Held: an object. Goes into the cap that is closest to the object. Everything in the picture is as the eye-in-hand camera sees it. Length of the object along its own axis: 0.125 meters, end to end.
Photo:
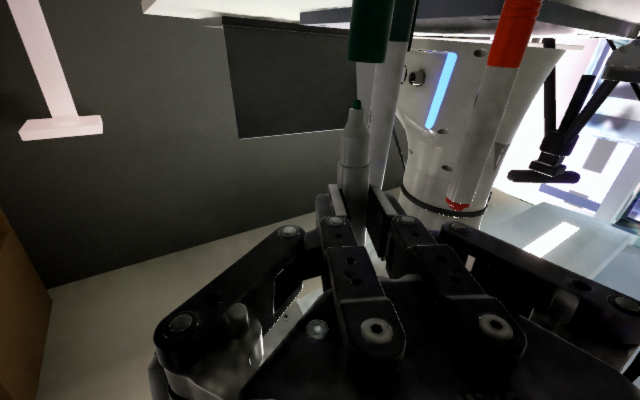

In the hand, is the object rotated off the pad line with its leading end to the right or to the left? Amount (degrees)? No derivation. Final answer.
1 degree left
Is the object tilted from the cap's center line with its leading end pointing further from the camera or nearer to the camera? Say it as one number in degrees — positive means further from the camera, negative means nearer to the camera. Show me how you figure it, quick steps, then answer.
Leading end at (357, 99)
50 mm back along its center line: (352, 197)
If it were straight, that would be at (347, 196)
The difference has a component of 0.5 px nearer to the camera
At about 0.87 px/mm, that's 0.5 / 0.87 = 0.6 mm
Its tail end leans asin(0.6 / 50) = 1° that way, so its leading end points further from the camera
=> 1
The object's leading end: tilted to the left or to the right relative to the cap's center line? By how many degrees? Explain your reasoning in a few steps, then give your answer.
Leading end at (357, 99)
50 mm back along its center line: (352, 197)
If it were straight, that would be at (347, 196)
The difference has a component of 5.7 px to the right
At about 1.88 px/mm, that's 5.7 / 1.88 = 3.0 mm
Its tail end leans asin(3.0 / 50) = 3° that way, so its leading end points to the left
=> 3 degrees left
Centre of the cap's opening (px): (365, 61)
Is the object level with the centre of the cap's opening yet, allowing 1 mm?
No
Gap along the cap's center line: 16.0 mm
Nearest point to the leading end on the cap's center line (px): (361, 101)
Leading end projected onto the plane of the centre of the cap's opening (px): (361, 60)
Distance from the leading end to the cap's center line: 3.5 mm
